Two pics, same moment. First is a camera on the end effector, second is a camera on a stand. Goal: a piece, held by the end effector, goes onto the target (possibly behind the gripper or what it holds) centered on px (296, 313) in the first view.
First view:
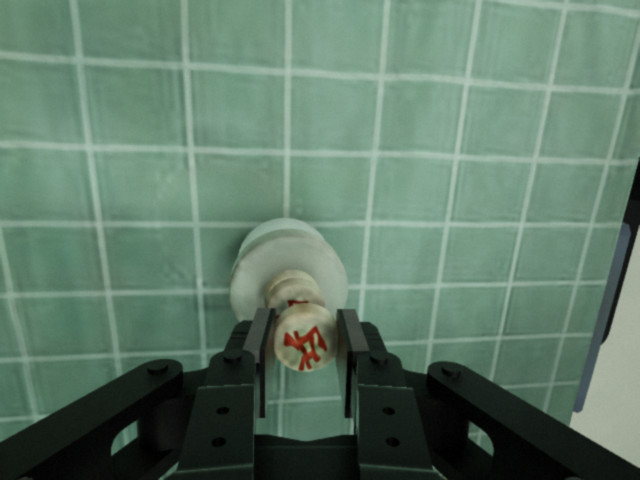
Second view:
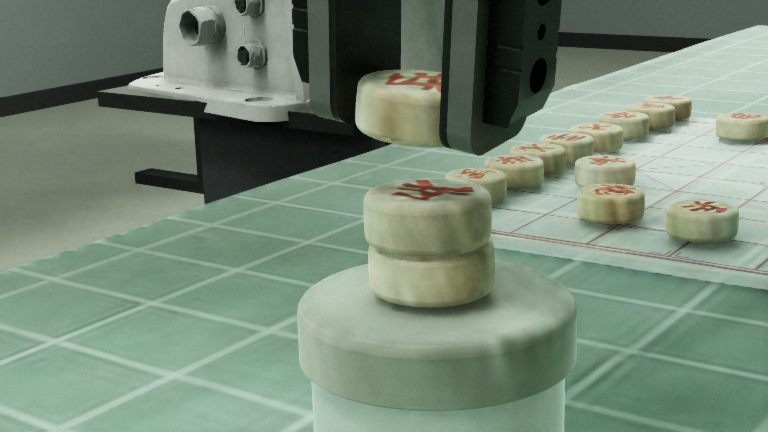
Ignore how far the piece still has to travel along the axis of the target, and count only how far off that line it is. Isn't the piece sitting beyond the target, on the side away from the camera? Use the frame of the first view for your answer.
Yes

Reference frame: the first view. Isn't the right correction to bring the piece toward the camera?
Yes

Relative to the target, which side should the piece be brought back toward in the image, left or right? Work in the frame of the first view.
Left

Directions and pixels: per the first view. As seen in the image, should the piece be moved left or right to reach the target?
Left

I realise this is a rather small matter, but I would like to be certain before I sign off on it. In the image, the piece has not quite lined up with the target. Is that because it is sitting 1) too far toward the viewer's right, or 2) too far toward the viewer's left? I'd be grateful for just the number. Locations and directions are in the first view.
1

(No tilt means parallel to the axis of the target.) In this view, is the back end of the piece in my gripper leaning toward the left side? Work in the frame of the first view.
Yes

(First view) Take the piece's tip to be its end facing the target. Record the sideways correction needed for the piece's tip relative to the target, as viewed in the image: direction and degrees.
Left, 6.7°

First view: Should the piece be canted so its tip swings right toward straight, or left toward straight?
Left
